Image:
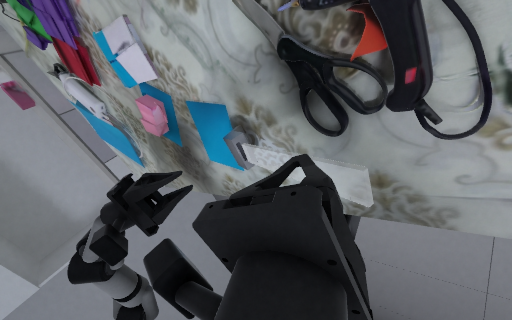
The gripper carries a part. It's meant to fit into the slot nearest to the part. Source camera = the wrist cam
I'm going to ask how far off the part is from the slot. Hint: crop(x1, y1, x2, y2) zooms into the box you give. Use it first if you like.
crop(210, 110, 310, 210)
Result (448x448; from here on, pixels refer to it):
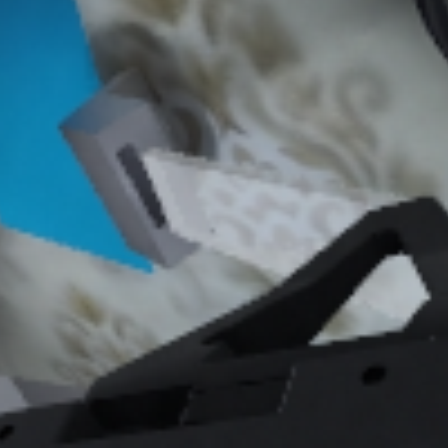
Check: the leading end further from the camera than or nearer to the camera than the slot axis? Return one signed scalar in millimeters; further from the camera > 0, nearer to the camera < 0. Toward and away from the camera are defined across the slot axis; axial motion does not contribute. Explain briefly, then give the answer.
Leading end at (163, 191), slot at (144, 186)
Gap along the axis ≈ 5.4 mm
Pushed straight in, it lands at (156, 189)
Its miss has a component of 12.0 px further from the camera
Scale that way ≈ 2.63 px/mm
Offset = 12.0 / 2.63 = 4.6 mm
=> 4.6
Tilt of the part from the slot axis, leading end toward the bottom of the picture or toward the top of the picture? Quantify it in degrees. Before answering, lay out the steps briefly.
Leading end at (163, 191)
50 mm back along its center line: (237, 213)
If it were straight, that would be at (238, 217)
The difference has a component of 3.6 px toward the top of the picture
At about 3.47 px/mm, that's 3.6 / 3.47 = 1.0 mm
Its back end leans asin(1.0 / 50) = 1° that way, so its leading end points toward the bottom of the picture
=> down, 1°
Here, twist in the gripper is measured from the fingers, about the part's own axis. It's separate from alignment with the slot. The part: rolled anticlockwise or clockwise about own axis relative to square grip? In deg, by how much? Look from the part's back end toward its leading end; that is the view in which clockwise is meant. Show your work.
Across its leading end, its midline runs from (146, 151) to (179, 230)
Square in the fingers, that would run from (142, 154) to (183, 227)
So it's rolled about 7° clockwise
=> clockwise, 7°
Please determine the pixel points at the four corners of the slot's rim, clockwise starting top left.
(114, 152), (131, 141), (173, 219), (157, 229)
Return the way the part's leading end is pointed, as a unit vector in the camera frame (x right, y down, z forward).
[-0.47, -0.15, 0.87]
